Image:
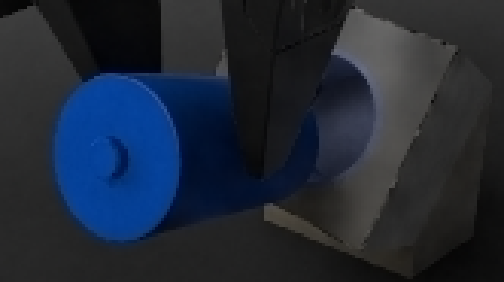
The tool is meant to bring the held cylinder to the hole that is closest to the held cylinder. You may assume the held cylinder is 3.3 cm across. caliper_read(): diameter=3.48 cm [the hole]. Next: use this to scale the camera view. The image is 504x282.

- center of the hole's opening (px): (312, 116)
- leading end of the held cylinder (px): (263, 140)
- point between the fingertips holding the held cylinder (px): (193, 153)
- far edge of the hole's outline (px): (255, 102)
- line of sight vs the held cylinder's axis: 31 degrees
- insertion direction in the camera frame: [0.42, 0.07, 0.90]
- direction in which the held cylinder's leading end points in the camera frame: [0.50, -0.08, 0.86]
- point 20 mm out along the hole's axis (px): (282, 106)
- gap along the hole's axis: 8.2 mm
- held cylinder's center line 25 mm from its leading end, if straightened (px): (217, 131)
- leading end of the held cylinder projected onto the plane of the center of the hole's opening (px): (276, 143)
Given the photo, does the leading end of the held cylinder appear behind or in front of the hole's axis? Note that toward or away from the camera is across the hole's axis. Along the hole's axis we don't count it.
behind
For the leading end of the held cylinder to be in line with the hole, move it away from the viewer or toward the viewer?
toward
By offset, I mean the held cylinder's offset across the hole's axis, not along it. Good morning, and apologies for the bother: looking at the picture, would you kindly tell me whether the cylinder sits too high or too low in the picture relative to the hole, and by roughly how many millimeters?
Too low, by 9.5 mm
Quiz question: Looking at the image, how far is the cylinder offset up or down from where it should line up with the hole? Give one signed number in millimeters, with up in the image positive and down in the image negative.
-9.5 mm
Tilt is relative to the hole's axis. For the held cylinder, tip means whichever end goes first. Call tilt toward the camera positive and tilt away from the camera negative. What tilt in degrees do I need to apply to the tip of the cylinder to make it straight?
-3°
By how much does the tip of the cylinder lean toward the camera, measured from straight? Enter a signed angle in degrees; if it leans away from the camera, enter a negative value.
3°
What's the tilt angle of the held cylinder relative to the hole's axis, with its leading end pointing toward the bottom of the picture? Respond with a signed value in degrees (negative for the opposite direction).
-9
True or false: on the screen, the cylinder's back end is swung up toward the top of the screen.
False
